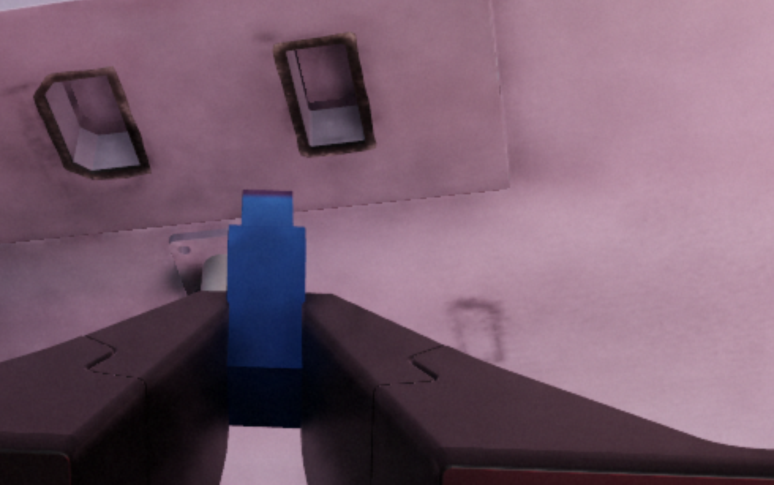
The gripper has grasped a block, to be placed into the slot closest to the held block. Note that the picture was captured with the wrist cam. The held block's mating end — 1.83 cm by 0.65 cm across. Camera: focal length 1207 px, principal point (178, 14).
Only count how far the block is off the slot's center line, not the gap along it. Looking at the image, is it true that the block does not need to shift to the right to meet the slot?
No

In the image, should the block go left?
No

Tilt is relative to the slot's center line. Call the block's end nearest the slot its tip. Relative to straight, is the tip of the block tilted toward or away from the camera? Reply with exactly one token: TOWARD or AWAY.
AWAY

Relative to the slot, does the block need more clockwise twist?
No.

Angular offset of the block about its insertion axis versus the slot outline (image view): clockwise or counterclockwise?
clockwise

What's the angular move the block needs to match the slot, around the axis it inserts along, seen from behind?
11 degrees counterclockwise

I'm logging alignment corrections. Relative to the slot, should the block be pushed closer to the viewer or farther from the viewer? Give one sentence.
It should be pushed closer to the viewer.

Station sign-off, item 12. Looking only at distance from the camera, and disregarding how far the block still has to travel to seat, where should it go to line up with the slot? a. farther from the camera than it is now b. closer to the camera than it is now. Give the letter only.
b
